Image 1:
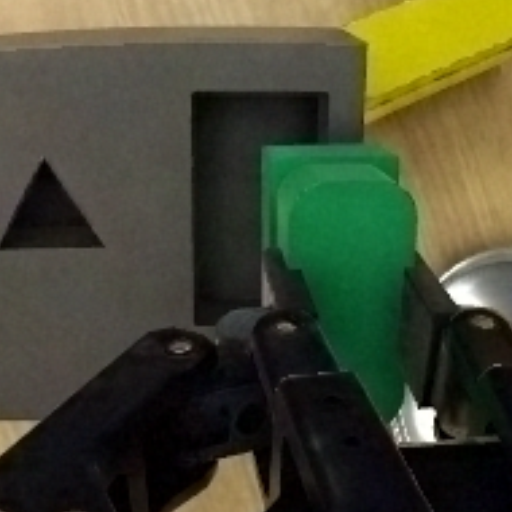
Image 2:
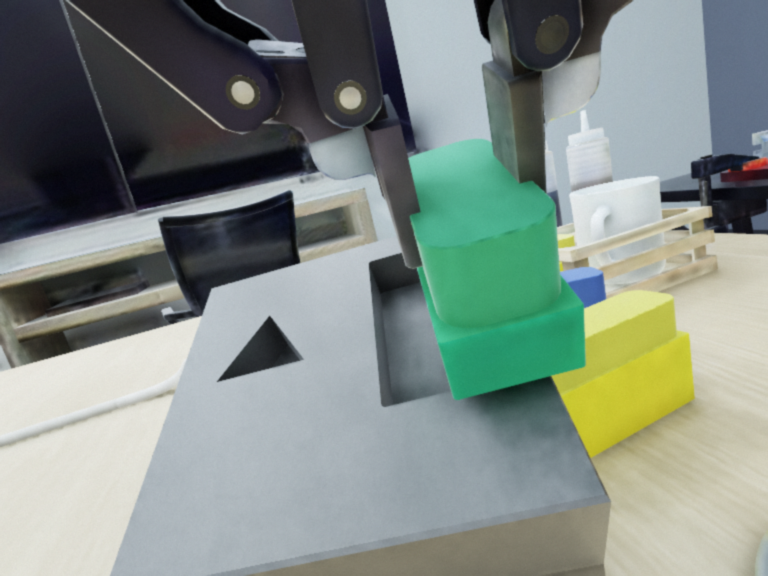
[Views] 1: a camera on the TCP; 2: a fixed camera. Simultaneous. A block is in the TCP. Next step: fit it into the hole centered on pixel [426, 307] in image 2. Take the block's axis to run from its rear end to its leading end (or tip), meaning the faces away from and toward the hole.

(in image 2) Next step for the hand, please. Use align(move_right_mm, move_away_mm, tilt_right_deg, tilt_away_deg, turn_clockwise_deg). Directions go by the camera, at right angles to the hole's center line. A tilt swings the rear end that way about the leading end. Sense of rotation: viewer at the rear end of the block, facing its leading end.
align(-17.0, 10.6, 0, -6, 2)
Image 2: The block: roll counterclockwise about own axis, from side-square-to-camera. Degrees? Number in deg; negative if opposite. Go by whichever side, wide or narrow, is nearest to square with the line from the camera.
9
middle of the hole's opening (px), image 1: (258, 214)
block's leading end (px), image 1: (321, 261)
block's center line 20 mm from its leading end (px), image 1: (334, 286)
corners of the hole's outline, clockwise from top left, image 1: (190, 90), (330, 92), (316, 324), (193, 326)
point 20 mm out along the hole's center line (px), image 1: (265, 243)
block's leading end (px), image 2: (483, 305)
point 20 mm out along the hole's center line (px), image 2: (411, 260)
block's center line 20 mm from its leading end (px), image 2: (472, 247)
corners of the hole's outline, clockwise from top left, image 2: (368, 261), (457, 236), (512, 376), (381, 407)
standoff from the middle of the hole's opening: 5.6 mm
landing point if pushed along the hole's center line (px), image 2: (485, 318)
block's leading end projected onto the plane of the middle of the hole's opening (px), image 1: (317, 253)
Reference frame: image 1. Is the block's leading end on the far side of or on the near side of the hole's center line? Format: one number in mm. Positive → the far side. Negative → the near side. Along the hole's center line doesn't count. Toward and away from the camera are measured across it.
16.0
